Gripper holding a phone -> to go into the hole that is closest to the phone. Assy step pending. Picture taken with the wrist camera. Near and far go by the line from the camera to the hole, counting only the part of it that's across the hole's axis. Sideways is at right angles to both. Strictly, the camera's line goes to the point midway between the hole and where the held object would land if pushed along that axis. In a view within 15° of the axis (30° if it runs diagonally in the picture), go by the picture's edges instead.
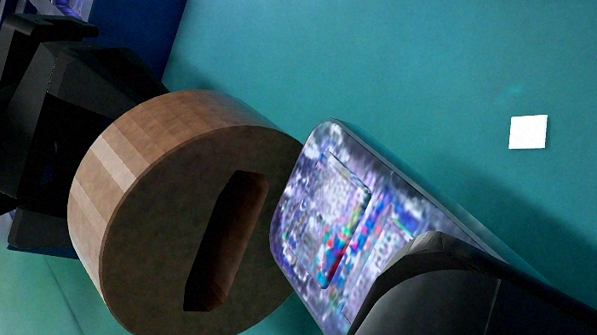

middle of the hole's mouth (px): [224, 244]
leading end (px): [301, 178]
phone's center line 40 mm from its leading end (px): [365, 248]
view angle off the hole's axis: 41.7 degrees

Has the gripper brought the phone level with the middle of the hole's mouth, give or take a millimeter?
no
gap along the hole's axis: 15.3 mm
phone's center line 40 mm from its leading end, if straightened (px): [382, 243]
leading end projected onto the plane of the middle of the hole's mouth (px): [275, 157]

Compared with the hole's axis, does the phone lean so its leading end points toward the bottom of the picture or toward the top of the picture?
up

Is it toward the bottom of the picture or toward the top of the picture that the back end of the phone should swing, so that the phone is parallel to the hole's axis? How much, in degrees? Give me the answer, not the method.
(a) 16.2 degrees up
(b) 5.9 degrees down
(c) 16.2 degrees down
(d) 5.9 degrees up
d

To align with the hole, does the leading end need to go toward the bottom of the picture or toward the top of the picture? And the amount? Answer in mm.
down, 31.3 mm

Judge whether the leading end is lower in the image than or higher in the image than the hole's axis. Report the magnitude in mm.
higher, 31.3 mm

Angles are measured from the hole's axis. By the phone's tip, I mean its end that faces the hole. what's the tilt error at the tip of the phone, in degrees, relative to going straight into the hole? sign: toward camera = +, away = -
-4.6°
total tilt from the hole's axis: 7.5 degrees
